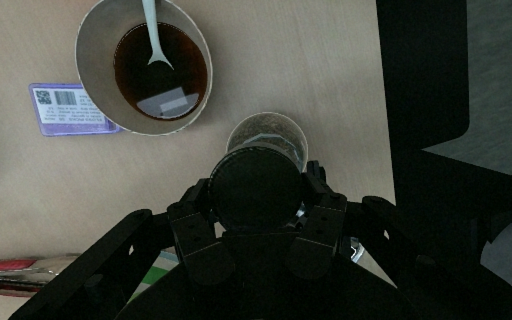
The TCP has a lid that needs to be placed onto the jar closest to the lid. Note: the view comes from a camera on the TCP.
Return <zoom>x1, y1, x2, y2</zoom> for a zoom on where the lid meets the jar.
<zoom>140, 70, 320, 250</zoom>
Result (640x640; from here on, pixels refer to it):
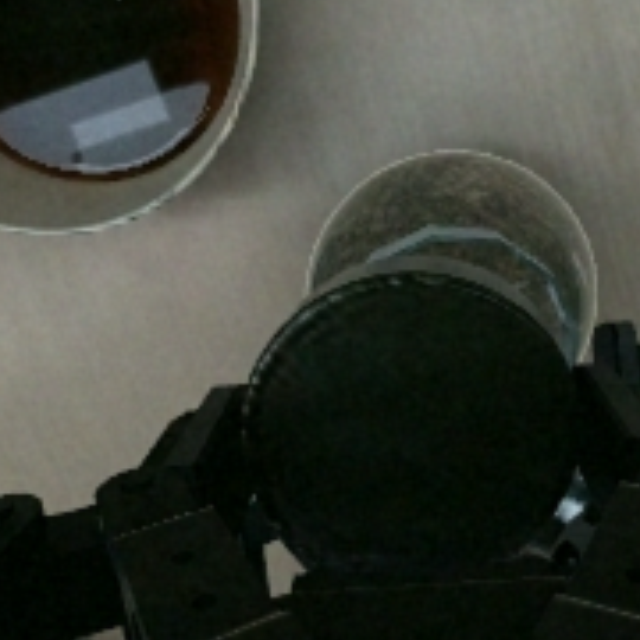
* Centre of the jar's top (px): [454, 359]
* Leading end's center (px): [415, 406]
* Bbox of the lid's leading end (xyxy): [259, 254, 569, 542]
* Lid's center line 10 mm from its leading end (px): [417, 426]
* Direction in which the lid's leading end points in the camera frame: [-0.03, -0.28, 0.96]

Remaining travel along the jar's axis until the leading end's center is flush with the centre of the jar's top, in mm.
Unclear from this far: probably 10 to 29 mm. A closer look would settle it.
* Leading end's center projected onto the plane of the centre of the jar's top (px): [412, 373]

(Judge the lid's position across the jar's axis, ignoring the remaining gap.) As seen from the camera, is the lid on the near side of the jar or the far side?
far

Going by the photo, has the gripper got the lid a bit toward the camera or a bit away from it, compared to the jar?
A bit away from the camera, 1.8 mm.
